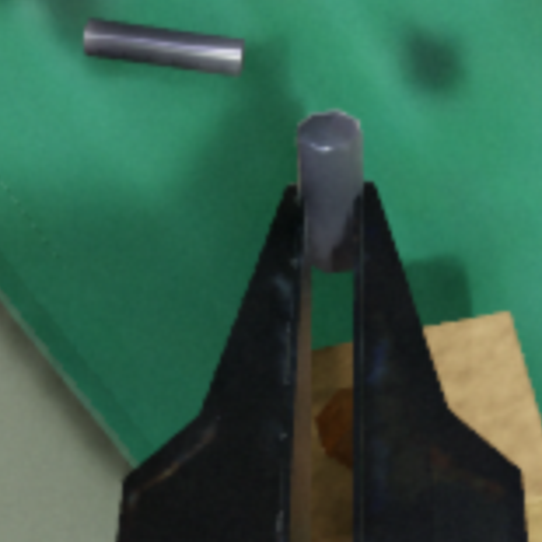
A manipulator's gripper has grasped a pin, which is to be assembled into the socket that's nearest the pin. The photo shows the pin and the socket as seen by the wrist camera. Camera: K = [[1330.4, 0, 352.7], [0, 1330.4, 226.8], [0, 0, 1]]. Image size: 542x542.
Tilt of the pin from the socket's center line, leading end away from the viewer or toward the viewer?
Toward
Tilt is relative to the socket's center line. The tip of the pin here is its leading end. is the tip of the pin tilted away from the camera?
no
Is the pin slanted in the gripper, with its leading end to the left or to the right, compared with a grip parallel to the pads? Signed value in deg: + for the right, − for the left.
-1
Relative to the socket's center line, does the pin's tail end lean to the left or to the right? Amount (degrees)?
Right, 5°
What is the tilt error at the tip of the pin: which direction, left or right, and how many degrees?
Left, 5°
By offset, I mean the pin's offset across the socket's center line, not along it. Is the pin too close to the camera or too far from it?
Too far
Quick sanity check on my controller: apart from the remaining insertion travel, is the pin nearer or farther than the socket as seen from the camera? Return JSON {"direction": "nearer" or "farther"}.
{"direction": "farther"}
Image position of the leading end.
(334, 252)
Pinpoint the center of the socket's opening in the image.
(366, 426)
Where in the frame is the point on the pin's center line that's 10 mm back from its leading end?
(330, 176)
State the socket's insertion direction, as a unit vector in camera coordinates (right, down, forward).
[0.10, 0.60, 0.79]
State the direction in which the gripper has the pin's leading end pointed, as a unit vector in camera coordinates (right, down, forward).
[0.02, 0.68, 0.73]
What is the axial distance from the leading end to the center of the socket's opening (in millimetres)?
28.8 mm
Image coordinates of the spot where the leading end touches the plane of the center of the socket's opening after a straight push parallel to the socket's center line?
(363, 404)
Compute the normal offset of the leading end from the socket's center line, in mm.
2.7 mm
